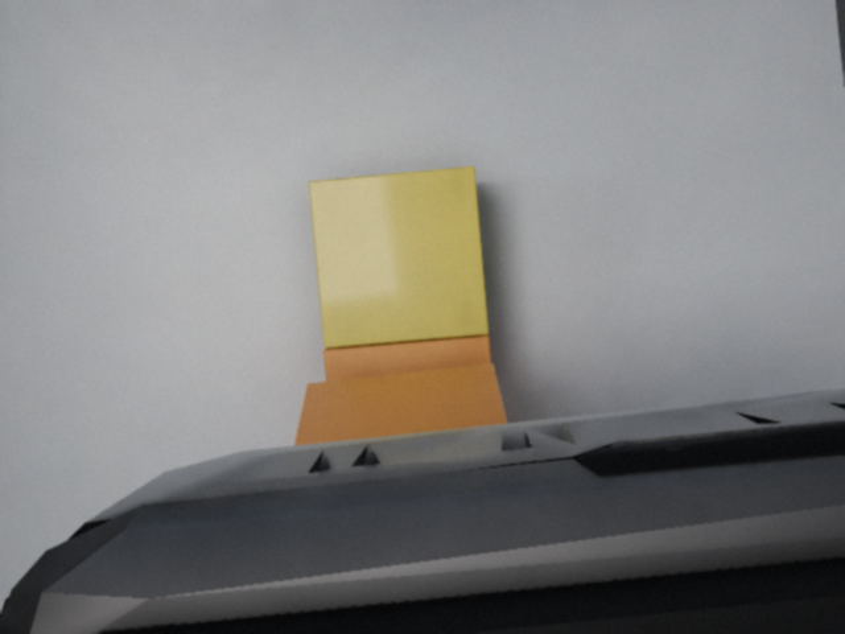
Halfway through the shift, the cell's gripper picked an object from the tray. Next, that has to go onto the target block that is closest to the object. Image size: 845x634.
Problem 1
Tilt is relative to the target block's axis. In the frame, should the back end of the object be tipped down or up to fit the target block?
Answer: up

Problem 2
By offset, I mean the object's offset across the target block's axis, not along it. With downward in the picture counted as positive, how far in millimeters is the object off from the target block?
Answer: +3.1 mm

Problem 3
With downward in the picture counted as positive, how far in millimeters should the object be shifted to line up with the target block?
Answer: -3.1 mm

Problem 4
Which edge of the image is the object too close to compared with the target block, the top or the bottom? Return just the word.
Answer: bottom
